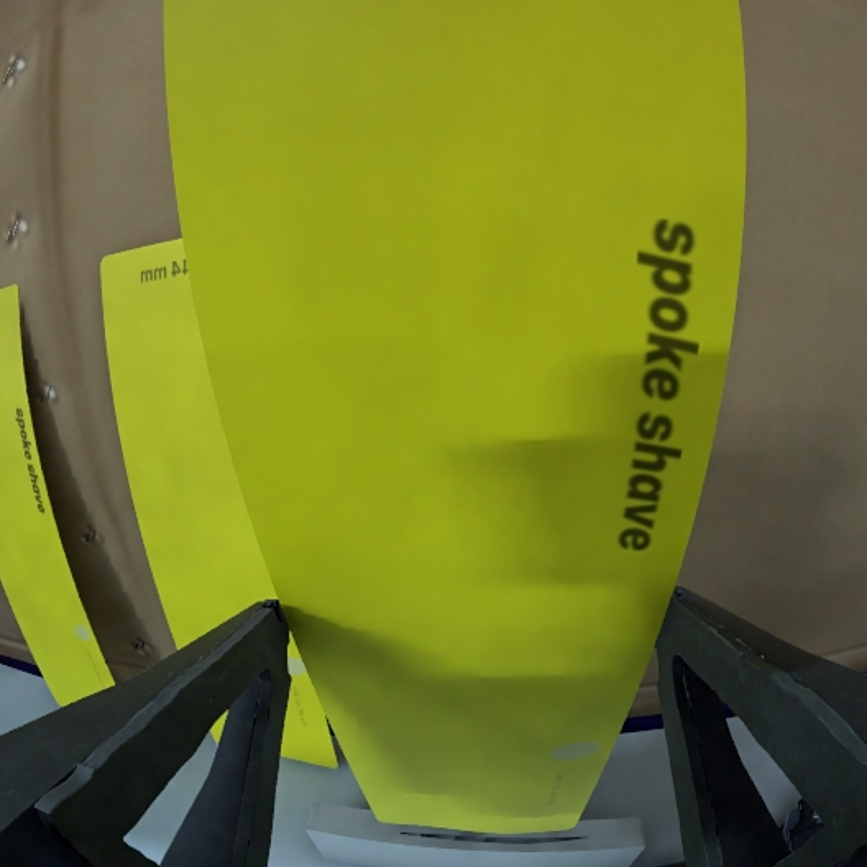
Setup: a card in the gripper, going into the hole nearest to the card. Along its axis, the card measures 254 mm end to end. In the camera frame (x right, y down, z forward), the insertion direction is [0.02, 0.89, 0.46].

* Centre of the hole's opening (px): (494, 840)
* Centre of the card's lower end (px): (475, 830)
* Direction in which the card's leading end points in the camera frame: [0.04, 0.86, 0.51]
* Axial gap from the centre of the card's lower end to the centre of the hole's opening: 12 mm
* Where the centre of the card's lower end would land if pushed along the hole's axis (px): (475, 840)

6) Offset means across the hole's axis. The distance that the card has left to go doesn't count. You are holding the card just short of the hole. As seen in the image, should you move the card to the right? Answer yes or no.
Yes

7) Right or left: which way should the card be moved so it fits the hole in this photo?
right

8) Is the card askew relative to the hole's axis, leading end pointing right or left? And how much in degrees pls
Right, 1°

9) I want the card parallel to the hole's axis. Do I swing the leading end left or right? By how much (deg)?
Left, 1°

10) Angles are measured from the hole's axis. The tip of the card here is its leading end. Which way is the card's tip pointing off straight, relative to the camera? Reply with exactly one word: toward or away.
away
